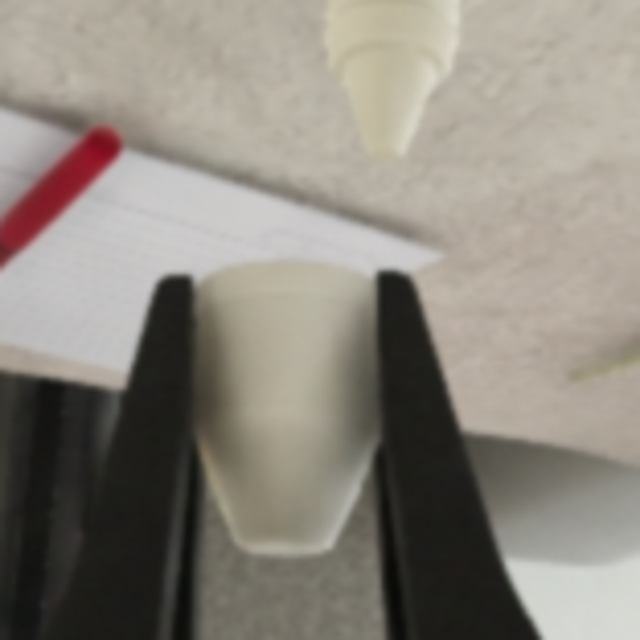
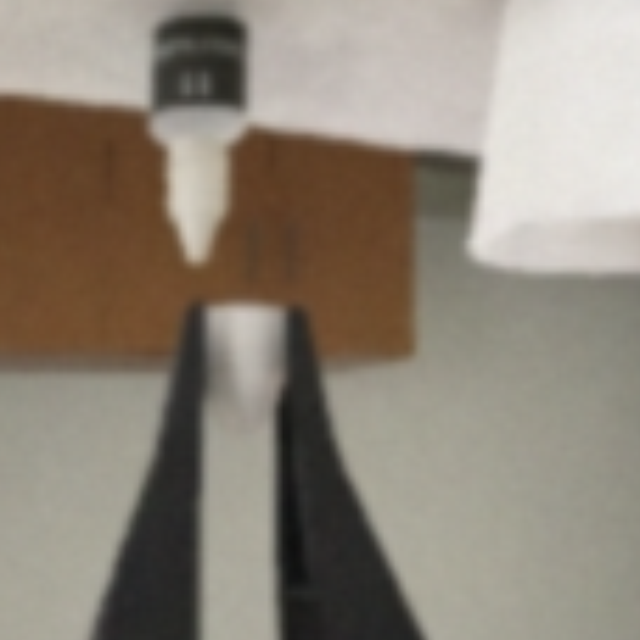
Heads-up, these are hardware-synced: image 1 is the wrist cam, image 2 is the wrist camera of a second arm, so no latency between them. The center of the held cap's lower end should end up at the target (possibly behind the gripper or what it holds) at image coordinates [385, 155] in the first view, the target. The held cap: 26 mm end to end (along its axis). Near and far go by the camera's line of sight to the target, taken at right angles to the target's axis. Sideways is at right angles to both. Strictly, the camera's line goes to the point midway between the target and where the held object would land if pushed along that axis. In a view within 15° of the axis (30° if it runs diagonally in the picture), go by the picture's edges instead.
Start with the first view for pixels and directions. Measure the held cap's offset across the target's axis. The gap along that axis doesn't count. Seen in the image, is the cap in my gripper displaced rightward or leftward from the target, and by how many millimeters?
Leftward, 9.1 mm

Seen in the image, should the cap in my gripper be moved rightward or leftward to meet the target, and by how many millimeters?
Rightward, 9.1 mm

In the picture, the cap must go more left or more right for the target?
More right

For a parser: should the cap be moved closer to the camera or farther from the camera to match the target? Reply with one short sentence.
It should be moved closer to the camera.

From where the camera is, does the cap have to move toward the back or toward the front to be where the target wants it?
front

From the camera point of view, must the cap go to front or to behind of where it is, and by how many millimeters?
To front, 8.0 mm
